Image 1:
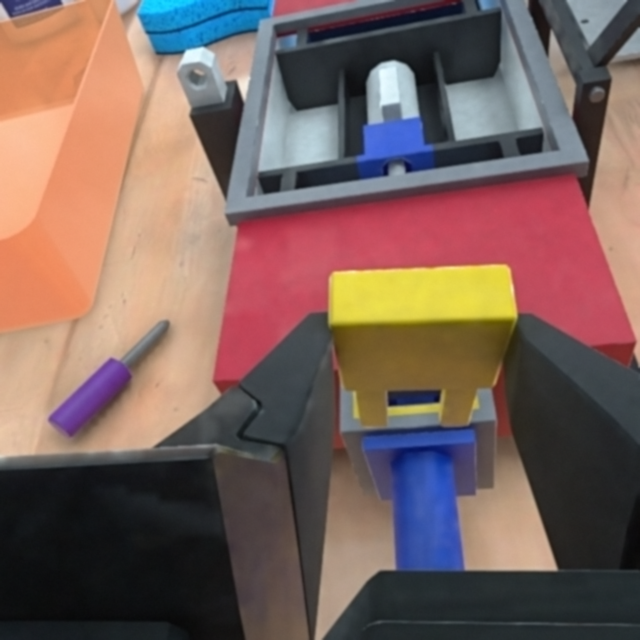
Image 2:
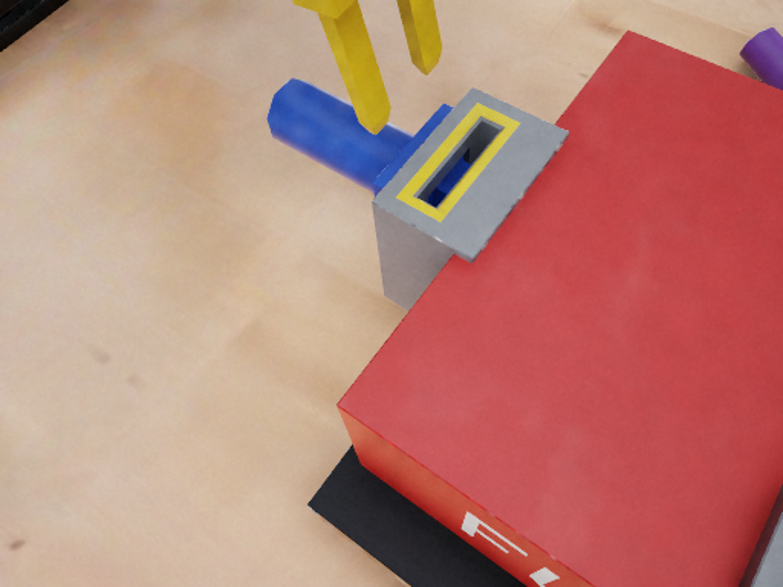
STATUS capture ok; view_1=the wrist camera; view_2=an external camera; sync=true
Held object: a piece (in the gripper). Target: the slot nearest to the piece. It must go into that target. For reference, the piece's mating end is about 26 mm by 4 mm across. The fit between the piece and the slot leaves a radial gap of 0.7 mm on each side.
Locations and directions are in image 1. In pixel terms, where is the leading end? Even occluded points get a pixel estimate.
[413, 424]
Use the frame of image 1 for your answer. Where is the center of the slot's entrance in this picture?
[413, 394]
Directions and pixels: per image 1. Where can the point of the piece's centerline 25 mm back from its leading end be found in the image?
[415, 383]
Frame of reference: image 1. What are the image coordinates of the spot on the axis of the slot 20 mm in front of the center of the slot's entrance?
[406, 353]
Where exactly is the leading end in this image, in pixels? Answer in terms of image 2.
[405, 97]
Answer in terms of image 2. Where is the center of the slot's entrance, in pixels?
[460, 159]
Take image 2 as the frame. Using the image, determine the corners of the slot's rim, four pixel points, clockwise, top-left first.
[480, 114], [504, 125], [437, 208], [412, 194]
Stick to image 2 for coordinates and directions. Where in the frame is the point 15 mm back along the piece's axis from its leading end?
[390, 43]
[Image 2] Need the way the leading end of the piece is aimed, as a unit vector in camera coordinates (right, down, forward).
[0.22, 0.47, 0.86]
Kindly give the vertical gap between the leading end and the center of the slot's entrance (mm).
10.8 mm
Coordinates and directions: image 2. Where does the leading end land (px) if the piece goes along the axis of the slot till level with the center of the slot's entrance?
[406, 131]
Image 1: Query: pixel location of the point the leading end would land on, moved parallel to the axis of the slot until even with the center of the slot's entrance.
[416, 443]
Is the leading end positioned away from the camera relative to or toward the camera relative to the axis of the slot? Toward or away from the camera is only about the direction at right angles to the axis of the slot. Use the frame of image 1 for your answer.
toward
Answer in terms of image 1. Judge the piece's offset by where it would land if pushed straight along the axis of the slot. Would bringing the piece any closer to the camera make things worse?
Yes
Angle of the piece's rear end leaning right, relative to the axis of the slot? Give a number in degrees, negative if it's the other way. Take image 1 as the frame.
4.7
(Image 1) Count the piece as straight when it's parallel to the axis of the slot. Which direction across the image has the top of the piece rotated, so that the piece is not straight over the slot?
Right
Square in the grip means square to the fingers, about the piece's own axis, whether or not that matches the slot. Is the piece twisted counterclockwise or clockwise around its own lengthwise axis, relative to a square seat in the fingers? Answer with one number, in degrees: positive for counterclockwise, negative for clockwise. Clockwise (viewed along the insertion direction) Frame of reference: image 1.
-0.6
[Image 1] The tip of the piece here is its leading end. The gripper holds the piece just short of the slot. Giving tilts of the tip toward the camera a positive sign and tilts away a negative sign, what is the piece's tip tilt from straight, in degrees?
-8.8°
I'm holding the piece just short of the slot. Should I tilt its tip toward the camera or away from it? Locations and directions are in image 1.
Toward the camera.
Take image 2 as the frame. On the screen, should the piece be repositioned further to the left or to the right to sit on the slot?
It should be repositioned further to the right.
